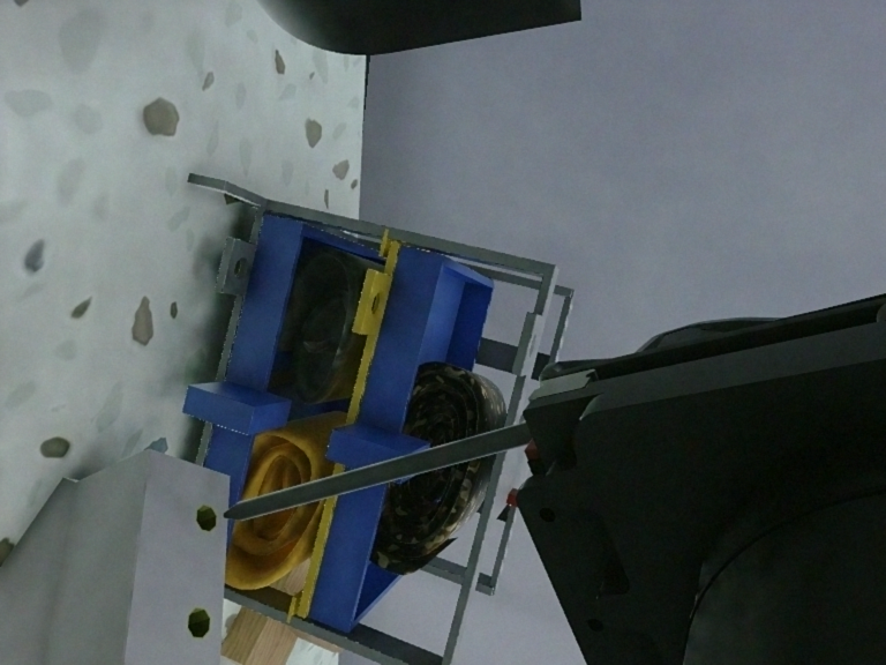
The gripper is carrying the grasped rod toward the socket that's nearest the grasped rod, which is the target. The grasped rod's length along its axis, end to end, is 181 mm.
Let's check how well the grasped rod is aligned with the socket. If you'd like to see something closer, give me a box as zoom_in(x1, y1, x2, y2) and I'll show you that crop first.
zoom_in(180, 440, 320, 580)
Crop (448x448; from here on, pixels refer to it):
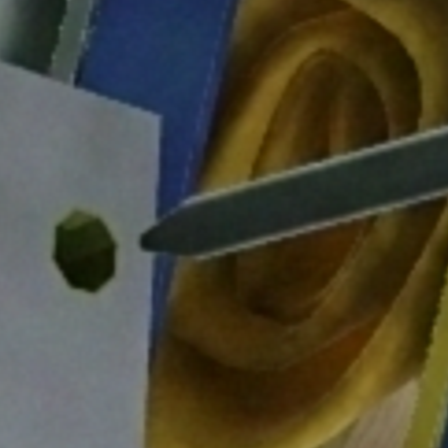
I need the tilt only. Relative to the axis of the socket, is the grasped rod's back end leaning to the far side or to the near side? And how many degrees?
0°
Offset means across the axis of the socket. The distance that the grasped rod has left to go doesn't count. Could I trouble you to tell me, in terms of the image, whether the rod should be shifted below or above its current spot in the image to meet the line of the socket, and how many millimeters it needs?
Above, 1.4 mm
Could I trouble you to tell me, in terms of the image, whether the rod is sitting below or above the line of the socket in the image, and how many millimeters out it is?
Below, 1.4 mm
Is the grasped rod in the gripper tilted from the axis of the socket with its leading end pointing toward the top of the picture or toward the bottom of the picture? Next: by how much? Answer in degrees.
up, 4°
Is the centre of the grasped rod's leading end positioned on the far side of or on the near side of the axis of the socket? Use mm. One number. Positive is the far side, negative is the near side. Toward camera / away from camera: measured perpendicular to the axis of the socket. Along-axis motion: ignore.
-3.5
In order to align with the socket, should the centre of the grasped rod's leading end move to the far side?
yes
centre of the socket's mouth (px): (85, 251)
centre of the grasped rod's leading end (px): (144, 242)
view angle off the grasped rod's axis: 46°
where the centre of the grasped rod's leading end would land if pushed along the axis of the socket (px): (66, 272)
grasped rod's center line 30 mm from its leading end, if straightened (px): (352, 162)
